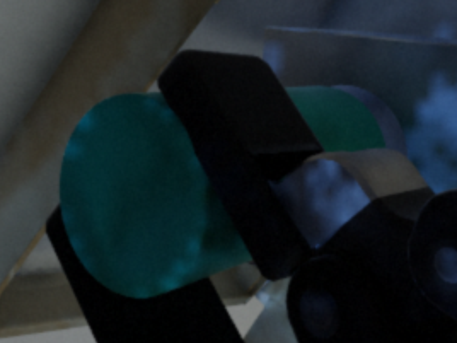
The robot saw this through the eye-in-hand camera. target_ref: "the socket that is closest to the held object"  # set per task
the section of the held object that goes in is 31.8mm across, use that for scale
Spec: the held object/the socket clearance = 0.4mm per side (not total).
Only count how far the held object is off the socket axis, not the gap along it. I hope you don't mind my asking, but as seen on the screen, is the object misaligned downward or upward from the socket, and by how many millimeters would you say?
Upward, 0.7 mm
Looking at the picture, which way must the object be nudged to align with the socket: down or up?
Down
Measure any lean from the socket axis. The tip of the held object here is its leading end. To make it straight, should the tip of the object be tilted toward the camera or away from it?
The tip should be tilted 4° toward the camera.
